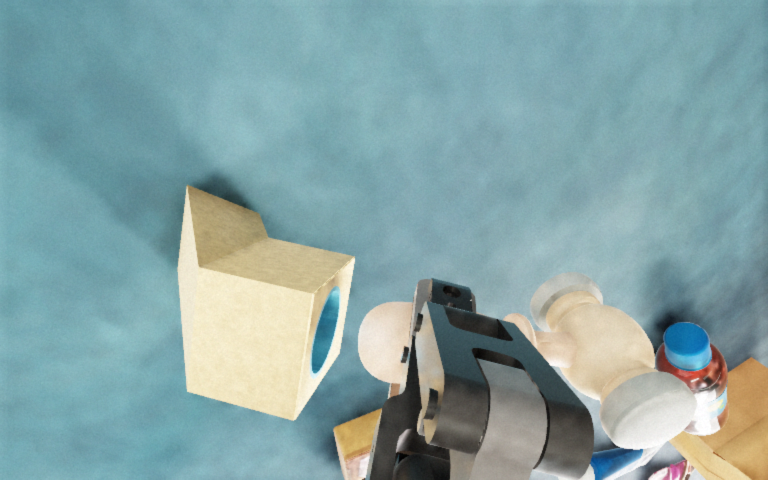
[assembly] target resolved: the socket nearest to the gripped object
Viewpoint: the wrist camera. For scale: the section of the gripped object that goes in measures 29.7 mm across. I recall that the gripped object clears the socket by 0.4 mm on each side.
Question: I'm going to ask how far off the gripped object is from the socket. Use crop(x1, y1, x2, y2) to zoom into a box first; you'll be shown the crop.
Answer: crop(250, 80, 650, 480)
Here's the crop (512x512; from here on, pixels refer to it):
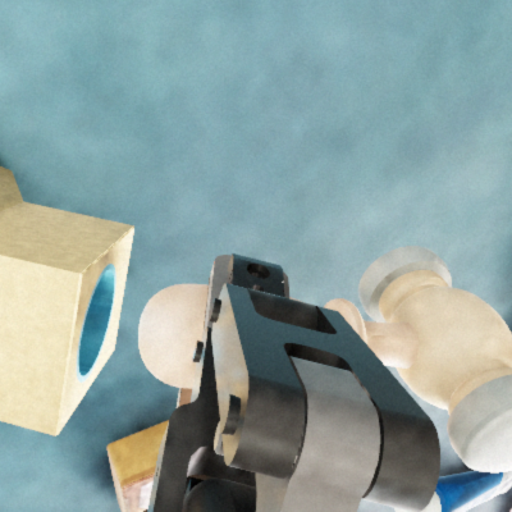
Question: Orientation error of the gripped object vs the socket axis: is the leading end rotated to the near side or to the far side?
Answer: near side
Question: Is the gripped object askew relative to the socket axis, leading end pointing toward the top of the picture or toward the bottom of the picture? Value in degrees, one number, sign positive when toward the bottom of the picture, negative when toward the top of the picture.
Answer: +11
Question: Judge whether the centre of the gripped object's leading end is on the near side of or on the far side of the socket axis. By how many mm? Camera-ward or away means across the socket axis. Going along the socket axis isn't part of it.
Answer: 2.4 mm to the far side
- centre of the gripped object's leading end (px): [140, 332]
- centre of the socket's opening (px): [97, 322]
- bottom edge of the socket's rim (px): [83, 376]
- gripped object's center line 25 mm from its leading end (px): [222, 336]
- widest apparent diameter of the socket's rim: 109 px
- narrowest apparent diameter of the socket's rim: 23 px
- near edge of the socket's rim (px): [85, 319]
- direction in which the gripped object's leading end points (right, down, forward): [-0.96, -0.10, -0.25]
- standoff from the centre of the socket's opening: 12.3 mm
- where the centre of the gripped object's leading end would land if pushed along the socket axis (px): [99, 322]
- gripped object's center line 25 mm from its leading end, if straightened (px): [226, 353]
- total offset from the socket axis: 2.4 mm
